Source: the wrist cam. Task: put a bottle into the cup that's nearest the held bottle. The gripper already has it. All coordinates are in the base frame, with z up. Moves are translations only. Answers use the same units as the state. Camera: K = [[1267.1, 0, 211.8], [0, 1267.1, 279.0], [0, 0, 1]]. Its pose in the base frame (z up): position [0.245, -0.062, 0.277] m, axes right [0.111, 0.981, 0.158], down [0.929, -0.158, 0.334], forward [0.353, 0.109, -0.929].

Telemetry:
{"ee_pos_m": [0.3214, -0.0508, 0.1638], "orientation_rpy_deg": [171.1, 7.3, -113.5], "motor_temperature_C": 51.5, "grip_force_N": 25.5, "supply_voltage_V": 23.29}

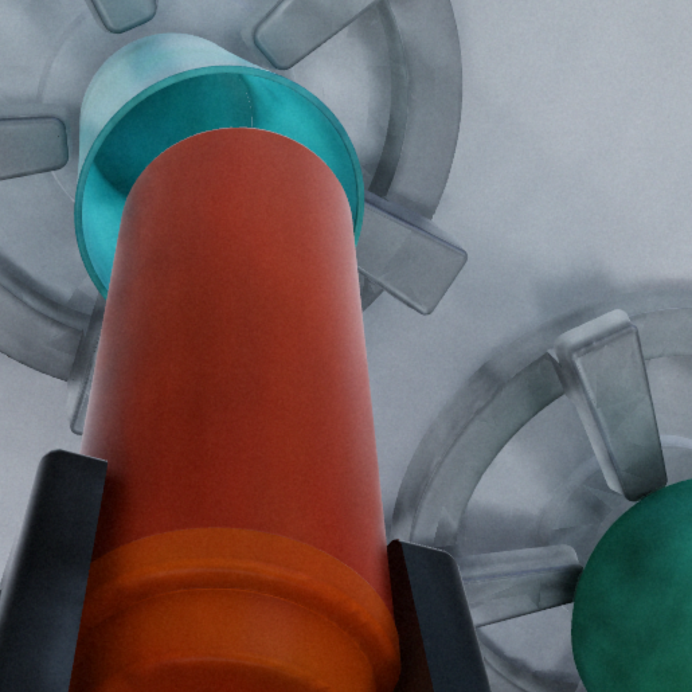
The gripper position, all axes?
[0.3214, -0.0508, 0.1638]

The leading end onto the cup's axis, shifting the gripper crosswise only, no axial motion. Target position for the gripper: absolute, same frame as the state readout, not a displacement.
[0.3235, -0.0505, 0.1638]

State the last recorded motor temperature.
51.5 C
